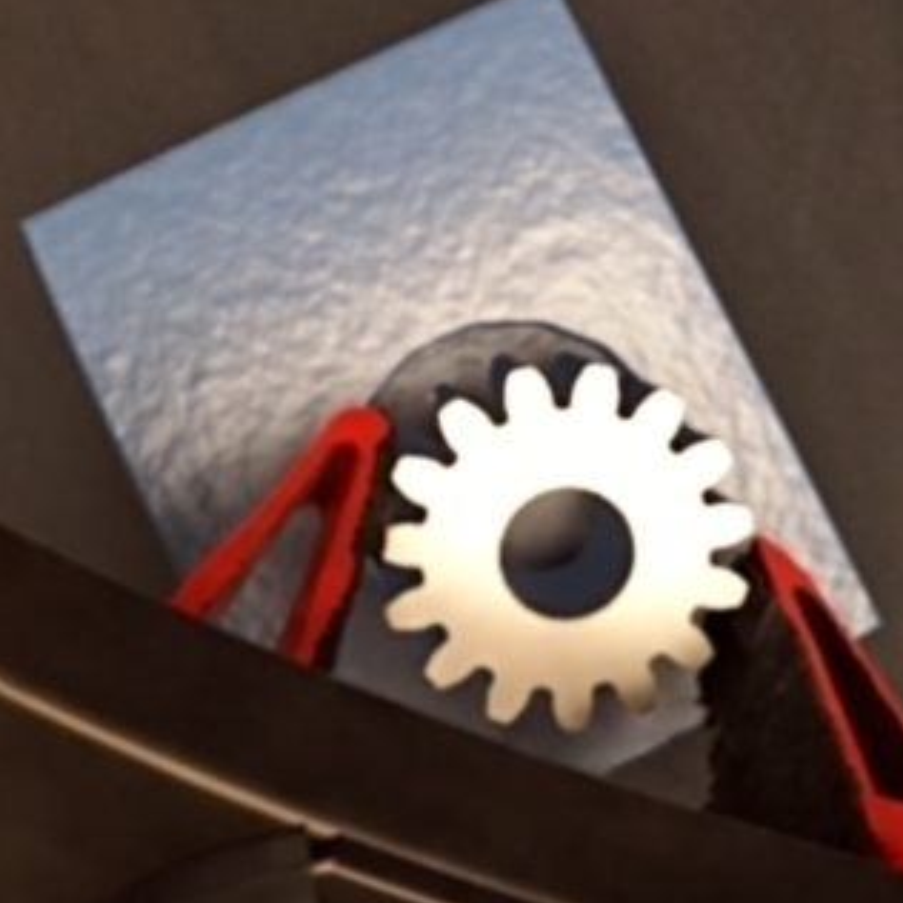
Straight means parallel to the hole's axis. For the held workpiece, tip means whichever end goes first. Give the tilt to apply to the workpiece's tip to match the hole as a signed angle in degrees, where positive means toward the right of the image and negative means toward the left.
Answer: +3°
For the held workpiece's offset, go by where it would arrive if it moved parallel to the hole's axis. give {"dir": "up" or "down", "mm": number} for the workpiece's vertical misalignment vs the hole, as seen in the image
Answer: {"dir": "down", "mm": 3.4}
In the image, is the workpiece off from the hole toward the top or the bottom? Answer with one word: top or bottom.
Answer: bottom
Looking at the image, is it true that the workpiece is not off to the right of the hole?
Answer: No
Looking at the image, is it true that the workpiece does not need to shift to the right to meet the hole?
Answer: Yes
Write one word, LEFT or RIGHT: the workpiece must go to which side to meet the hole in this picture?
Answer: LEFT
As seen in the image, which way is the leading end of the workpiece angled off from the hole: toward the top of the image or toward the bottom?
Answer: top
